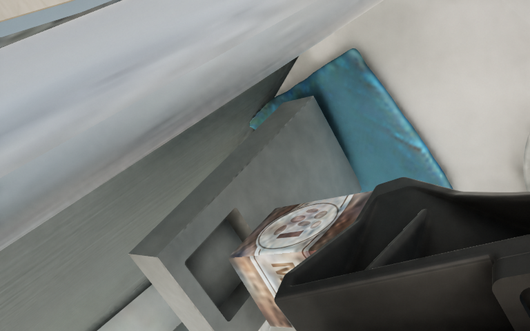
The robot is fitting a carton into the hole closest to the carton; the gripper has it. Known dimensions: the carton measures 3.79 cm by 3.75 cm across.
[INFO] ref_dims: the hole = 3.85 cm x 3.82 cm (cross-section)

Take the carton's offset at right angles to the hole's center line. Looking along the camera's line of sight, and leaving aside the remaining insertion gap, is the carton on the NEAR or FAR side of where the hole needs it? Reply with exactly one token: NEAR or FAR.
FAR

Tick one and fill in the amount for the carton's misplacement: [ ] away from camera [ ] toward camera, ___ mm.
Away from camera, 5 mm

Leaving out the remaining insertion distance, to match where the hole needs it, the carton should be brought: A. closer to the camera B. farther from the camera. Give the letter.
A

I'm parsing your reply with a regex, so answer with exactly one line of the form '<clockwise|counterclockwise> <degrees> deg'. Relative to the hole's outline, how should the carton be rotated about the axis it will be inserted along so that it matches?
counterclockwise 6 deg

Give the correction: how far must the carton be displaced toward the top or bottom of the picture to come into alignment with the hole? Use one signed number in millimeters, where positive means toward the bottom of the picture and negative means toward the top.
+1 mm

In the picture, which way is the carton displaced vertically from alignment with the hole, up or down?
Up

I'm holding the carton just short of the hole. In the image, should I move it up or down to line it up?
down

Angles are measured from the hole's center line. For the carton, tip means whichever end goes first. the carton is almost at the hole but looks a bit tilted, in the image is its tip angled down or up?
its tip is angled down.

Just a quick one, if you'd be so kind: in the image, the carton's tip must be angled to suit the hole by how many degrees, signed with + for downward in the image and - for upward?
-7°
